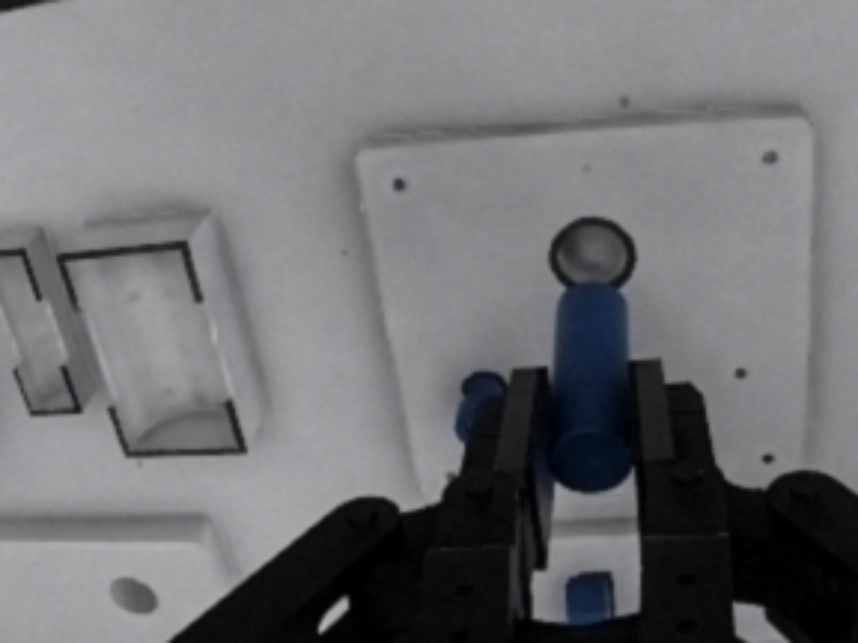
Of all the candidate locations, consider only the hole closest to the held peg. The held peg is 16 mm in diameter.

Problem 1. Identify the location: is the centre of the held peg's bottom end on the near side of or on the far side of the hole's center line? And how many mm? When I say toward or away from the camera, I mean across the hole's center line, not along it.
near side, 5 mm

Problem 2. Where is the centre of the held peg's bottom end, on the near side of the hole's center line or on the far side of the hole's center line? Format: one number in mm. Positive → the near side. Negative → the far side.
5

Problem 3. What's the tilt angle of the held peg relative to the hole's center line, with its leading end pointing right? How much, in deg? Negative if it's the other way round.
0

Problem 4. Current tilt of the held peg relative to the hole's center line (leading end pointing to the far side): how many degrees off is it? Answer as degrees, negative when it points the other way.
-4

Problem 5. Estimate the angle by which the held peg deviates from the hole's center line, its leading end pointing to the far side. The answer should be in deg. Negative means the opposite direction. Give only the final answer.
-4

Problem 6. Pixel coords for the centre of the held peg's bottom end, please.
(592, 310)

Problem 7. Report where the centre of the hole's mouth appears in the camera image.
(592, 257)

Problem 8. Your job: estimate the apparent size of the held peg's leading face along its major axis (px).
73 px

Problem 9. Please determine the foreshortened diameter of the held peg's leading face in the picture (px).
60 px

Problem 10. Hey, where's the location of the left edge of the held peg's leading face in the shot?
(555, 310)

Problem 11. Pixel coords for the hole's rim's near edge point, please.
(592, 225)

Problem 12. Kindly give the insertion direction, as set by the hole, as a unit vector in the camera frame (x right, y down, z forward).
[0.07, -0.51, 0.86]

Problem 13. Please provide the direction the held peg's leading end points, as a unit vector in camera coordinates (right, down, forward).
[0.07, -0.58, 0.81]

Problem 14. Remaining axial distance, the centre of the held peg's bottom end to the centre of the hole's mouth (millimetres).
36 mm

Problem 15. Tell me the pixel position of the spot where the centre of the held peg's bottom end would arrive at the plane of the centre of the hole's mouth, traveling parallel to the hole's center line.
(592, 238)
